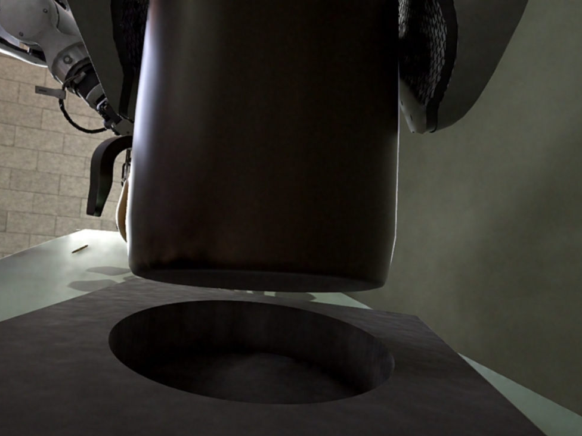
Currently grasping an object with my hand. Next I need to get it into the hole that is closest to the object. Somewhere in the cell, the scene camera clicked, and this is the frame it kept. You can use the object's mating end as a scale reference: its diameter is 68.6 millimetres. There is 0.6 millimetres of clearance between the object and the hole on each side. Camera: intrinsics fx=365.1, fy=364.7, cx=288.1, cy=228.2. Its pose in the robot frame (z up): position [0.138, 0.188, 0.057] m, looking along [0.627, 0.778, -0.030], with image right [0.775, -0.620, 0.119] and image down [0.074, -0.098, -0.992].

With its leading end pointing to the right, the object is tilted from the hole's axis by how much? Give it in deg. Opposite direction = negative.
3

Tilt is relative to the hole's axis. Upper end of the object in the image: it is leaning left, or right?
left
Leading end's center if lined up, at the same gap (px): [262, 284]
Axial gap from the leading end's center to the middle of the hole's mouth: 13.1 mm
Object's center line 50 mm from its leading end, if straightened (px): [283, 91]

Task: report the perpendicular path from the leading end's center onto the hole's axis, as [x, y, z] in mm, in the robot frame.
[0.3, -0.3, 0.0]
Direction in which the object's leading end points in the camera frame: [-0.04, 0.97, -0.23]

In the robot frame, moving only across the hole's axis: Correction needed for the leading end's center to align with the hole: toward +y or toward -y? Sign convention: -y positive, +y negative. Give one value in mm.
0.3
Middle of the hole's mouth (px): [256, 334]

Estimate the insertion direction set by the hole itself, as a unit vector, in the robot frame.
[0.00, 0.00, -1.00]
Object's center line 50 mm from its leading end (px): [271, 112]
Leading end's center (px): [260, 284]

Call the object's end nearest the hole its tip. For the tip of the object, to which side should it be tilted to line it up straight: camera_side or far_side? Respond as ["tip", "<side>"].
["tip", "far_side"]

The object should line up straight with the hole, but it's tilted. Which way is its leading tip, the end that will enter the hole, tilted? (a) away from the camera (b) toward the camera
b
